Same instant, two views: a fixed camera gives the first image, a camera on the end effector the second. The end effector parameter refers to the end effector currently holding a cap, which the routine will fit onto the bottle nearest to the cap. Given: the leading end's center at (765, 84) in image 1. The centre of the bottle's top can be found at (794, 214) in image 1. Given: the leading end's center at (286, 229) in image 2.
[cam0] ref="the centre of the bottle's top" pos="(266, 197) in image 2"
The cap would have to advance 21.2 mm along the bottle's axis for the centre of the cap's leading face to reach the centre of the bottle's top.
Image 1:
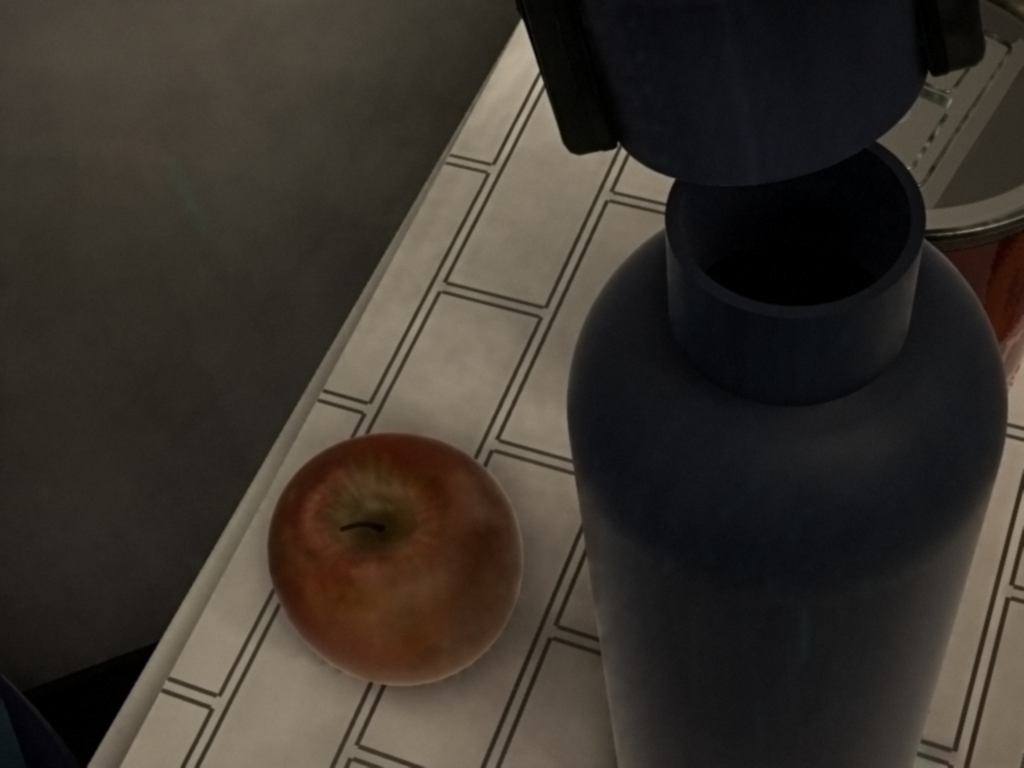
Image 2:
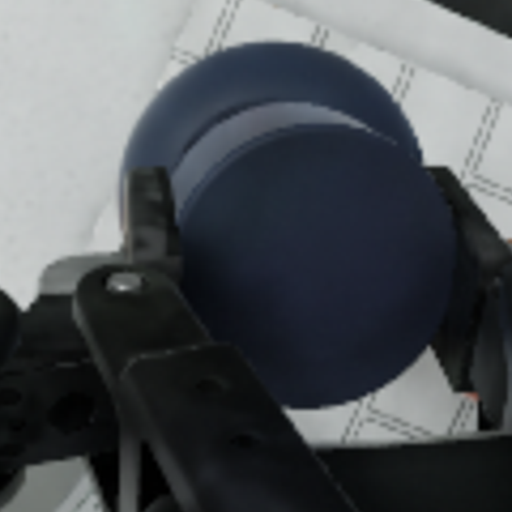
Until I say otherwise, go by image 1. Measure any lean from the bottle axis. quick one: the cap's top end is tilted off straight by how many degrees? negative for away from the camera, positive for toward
-9.1°

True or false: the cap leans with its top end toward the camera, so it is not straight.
False

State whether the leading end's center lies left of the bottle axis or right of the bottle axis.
left

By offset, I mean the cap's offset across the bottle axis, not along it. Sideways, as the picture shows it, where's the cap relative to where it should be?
Too far left

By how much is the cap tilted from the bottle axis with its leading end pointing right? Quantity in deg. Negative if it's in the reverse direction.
10.8

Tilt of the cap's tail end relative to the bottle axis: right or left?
left

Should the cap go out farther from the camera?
No
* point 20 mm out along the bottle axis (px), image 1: (799, 115)
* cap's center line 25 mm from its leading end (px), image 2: (313, 267)
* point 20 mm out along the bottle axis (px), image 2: (263, 198)
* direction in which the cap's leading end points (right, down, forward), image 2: [-0.01, -0.05, 1.00]
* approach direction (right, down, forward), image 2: [0.16, 0.13, 0.98]
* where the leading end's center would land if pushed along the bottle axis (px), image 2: (287, 224)
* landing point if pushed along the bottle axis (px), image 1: (762, 190)

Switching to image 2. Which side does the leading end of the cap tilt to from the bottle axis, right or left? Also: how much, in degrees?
left, 9.1°

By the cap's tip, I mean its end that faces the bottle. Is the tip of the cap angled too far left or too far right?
Too far left
